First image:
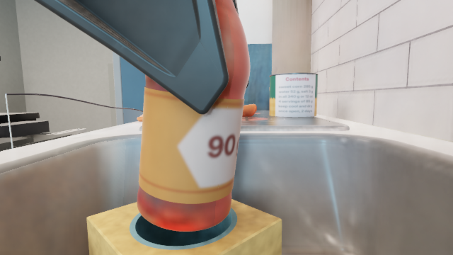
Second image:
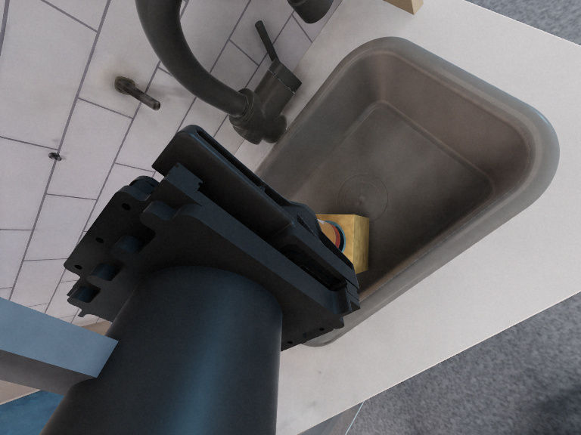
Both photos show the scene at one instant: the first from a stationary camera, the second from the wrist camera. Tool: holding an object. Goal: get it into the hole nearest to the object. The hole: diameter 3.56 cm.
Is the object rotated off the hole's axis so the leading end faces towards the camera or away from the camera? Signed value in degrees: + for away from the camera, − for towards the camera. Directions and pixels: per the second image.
-3
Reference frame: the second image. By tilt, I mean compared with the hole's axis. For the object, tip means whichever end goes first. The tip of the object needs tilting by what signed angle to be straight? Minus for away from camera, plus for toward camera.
-3°
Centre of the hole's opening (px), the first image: [185, 218]
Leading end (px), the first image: [184, 207]
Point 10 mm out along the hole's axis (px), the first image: [184, 192]
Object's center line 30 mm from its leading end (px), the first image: [192, 128]
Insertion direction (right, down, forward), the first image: [0.01, 0.99, 0.11]
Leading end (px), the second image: [324, 240]
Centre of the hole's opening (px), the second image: [326, 241]
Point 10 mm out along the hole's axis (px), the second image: [321, 241]
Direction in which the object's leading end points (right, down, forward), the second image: [0.60, 0.21, 0.77]
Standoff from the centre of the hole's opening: 4.5 mm
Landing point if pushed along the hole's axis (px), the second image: [326, 240]
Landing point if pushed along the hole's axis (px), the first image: [185, 218]
